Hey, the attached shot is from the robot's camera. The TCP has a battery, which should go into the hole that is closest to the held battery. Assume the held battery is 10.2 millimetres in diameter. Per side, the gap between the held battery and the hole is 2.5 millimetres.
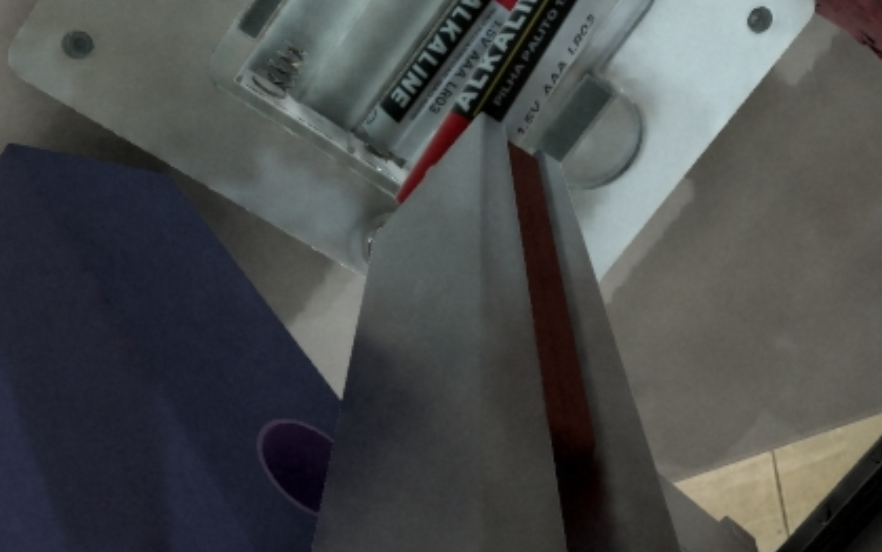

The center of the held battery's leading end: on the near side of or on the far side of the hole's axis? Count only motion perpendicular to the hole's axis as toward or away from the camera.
far side
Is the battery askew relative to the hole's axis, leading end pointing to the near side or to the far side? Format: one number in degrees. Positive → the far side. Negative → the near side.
-13
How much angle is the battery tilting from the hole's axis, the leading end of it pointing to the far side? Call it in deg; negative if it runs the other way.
-13
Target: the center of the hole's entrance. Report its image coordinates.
(312, 467)
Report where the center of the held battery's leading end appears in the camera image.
(421, 227)
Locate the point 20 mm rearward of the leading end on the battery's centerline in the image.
(503, 96)
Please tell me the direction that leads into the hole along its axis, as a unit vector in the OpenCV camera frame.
[-0.59, 0.80, 0.15]
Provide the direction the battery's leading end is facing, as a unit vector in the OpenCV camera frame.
[-0.53, 0.84, -0.08]
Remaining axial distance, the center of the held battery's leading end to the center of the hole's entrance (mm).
32.9 mm
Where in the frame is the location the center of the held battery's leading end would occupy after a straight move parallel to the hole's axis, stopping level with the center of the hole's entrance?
(279, 418)
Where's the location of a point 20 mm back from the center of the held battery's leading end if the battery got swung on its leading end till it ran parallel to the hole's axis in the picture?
(514, 103)
